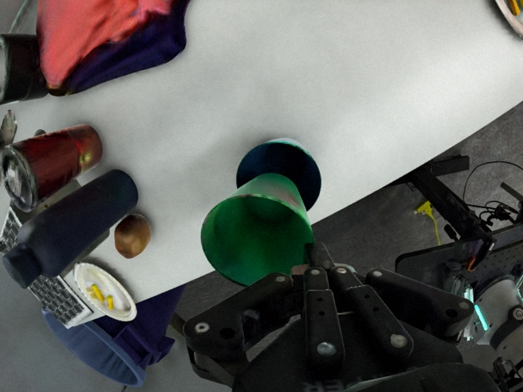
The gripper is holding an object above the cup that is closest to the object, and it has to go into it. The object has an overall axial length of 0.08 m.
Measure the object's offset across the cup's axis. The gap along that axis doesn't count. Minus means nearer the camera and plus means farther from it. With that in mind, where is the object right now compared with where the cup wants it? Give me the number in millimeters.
+16 mm
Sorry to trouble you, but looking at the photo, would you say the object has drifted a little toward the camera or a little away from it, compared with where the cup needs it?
away
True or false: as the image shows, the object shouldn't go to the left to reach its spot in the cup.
True
